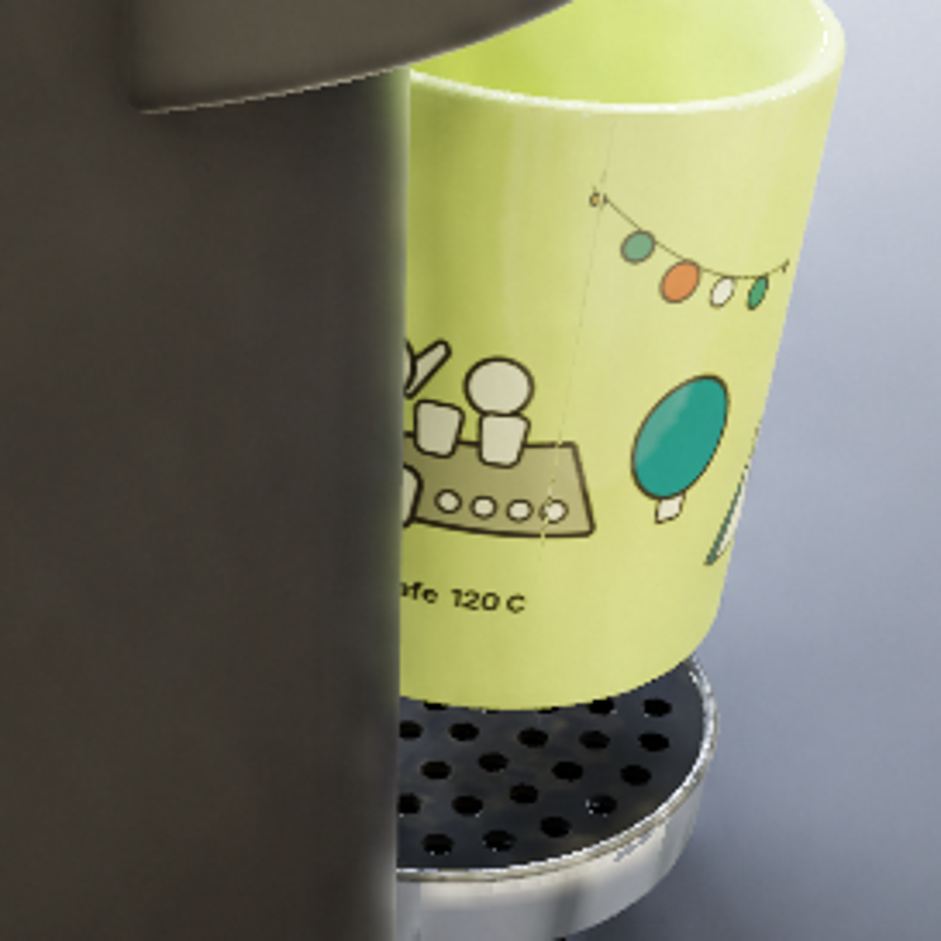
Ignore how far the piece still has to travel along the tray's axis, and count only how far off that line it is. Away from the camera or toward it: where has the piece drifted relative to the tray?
Away from it

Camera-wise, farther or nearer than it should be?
Farther

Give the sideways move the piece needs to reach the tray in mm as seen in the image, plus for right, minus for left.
-4.5 mm

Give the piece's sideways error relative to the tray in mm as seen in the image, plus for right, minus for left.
+4.5 mm

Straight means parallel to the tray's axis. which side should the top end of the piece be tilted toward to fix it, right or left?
left
